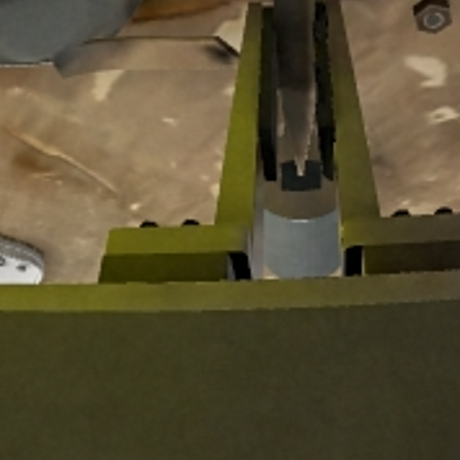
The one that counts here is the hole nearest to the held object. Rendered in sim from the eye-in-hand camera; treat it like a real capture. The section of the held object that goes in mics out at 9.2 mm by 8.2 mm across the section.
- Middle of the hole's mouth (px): [301, 174]
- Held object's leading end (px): [303, 166]
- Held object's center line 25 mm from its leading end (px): [299, 108]
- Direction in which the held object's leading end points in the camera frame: [0.04, 0.71, 0.70]
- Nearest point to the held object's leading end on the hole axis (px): [301, 165]
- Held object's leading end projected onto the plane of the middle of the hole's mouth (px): [303, 175]
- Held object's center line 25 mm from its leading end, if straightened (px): [301, 117]
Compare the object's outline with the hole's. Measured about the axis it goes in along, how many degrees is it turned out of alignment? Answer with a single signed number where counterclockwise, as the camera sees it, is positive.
-11.9 degrees
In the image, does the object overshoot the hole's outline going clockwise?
Yes.
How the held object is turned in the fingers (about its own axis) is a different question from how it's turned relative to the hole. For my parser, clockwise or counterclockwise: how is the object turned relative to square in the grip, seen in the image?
clockwise
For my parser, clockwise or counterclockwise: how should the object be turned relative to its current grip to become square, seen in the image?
counterclockwise
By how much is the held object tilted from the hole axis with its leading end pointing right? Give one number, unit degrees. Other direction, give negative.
1.2
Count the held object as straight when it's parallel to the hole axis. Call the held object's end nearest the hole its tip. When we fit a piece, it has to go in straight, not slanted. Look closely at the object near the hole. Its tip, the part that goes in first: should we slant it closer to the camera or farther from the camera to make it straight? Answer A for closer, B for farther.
B
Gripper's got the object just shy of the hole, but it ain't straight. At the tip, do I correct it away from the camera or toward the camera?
Away
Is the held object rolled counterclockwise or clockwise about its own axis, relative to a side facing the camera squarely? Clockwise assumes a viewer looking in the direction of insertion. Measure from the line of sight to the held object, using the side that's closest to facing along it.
Clockwise
